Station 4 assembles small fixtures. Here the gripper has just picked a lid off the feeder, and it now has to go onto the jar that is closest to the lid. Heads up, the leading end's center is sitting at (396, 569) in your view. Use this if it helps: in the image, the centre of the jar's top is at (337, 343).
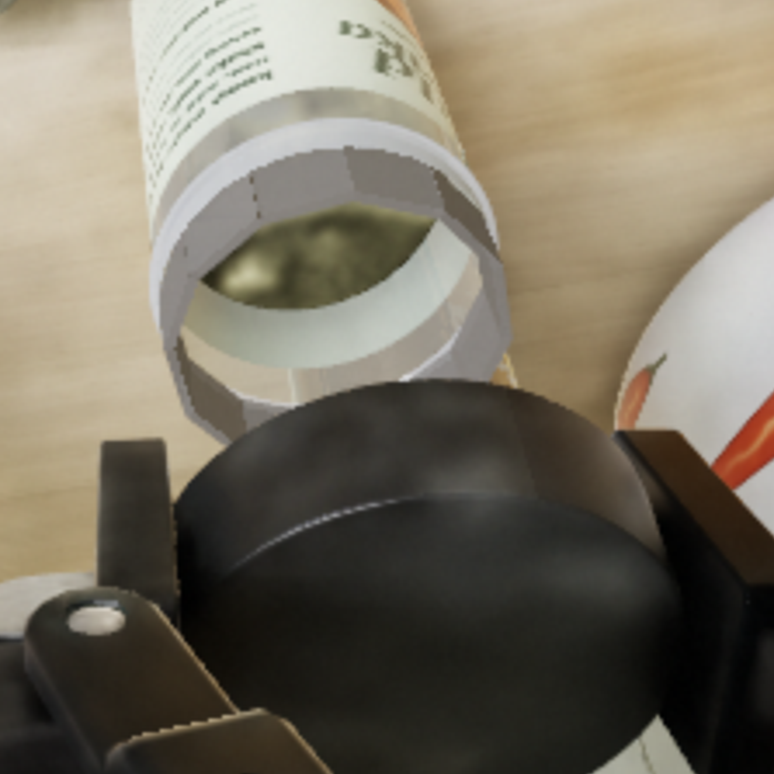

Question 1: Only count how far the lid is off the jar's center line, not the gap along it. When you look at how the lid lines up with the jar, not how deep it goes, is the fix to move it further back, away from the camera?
Yes
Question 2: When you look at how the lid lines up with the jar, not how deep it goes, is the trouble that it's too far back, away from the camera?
No
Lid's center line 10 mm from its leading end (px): (411, 642)
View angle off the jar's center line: 38°
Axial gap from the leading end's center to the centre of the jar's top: 49.0 mm
